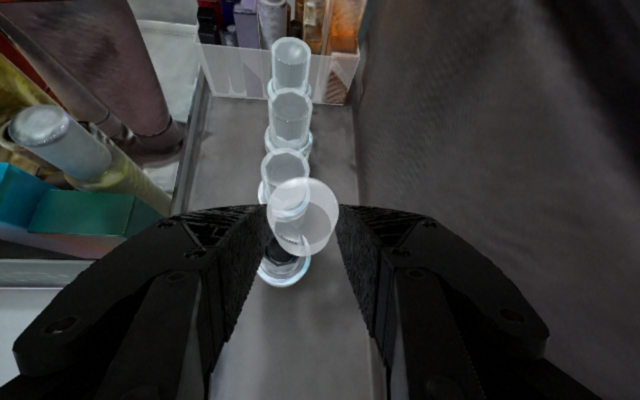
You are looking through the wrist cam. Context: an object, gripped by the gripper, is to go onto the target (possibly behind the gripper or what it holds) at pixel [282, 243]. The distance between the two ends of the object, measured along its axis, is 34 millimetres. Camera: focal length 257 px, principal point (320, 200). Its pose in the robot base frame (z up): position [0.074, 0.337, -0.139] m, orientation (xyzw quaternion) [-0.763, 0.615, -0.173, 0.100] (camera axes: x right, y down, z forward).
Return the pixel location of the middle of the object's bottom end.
(303, 227)

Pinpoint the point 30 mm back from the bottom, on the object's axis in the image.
(303, 211)

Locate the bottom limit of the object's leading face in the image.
(302, 256)

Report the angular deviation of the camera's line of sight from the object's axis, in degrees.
14 degrees

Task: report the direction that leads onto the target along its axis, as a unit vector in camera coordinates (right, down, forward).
[-0.14, 0.36, 0.92]

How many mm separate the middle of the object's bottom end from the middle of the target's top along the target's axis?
Can't tell exactly from nearly end-on: probably 0 to 15 mm. A look from the side would settle it.

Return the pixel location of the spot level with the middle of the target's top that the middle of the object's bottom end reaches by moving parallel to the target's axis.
(301, 232)

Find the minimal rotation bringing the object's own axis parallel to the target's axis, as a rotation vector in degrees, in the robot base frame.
[4, 3, 0]

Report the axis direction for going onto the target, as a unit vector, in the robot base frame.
[0.00, 0.00, -1.00]

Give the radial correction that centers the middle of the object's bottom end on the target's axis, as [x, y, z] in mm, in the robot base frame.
[-9.1, 9.3, 0.0]

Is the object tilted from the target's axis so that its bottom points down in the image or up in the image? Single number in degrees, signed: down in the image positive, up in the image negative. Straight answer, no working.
-2

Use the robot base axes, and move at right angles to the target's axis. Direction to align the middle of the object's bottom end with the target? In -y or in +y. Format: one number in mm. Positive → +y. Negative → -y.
9.3

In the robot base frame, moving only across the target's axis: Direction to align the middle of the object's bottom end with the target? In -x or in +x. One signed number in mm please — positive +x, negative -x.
-9.1

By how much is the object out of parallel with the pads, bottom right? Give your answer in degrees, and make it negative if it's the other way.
0

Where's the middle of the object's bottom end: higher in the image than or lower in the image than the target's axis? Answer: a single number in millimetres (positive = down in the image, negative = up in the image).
-7.2

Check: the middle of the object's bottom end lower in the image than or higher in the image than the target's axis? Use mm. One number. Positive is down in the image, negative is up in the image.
-7.2
